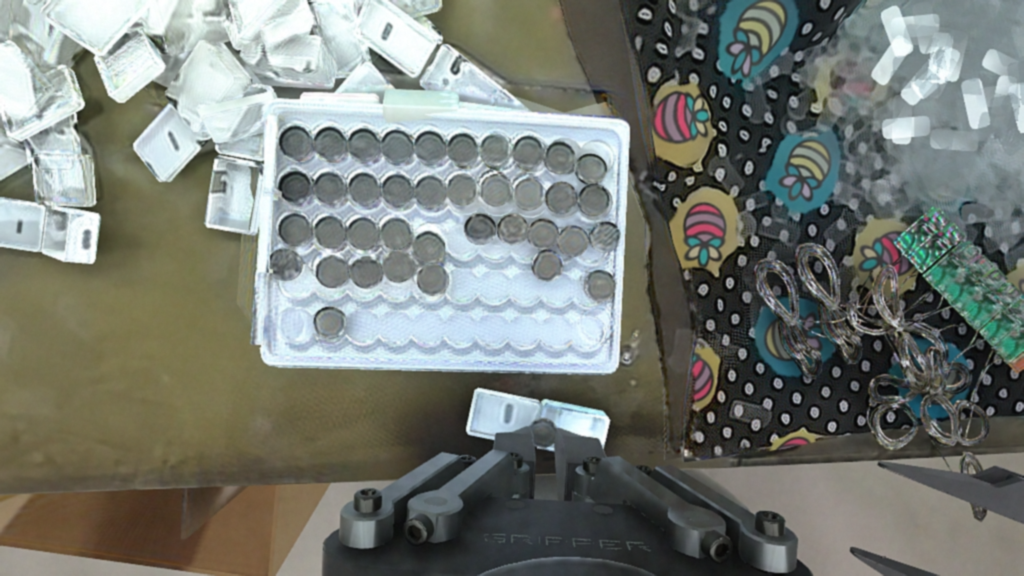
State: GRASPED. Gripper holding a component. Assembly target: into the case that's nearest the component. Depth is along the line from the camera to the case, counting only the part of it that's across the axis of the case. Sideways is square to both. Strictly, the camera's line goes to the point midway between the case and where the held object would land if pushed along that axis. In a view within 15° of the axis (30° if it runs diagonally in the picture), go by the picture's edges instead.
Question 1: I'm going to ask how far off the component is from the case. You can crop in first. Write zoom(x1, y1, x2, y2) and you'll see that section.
zoom(430, 280, 670, 520)
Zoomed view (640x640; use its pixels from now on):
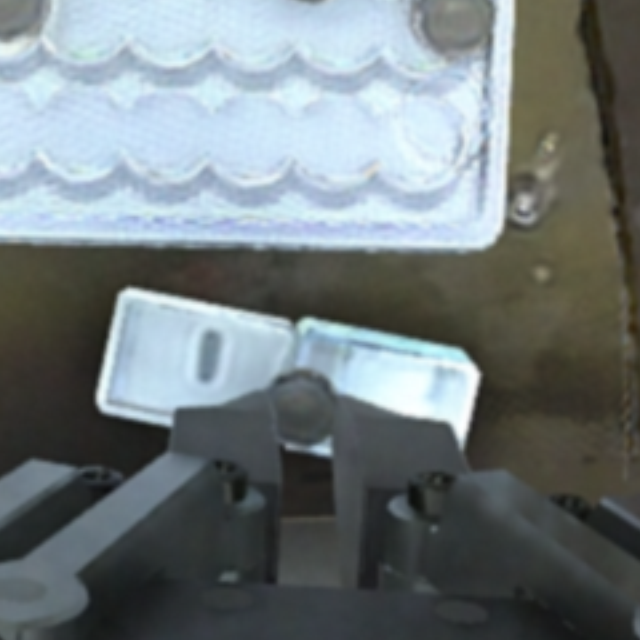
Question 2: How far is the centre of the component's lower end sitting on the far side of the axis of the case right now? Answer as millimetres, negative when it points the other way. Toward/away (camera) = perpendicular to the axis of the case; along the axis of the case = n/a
-7
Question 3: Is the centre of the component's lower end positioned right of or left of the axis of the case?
Left
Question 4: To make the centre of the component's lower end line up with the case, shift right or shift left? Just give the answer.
Right
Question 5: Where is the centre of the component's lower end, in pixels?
(299,403)
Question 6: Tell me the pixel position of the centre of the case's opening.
(380,406)
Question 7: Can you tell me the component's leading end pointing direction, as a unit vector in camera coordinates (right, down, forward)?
[0.02, -0.08, 1.00]
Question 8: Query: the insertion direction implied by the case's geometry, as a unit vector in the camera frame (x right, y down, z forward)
[-0.07, -0.05, 1.00]
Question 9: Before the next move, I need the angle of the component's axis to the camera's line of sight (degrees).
19°
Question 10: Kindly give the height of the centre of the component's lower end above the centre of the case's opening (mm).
4 mm
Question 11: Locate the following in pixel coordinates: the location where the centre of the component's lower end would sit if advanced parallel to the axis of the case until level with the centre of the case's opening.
(297,396)
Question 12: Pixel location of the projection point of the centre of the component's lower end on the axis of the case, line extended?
(384,413)
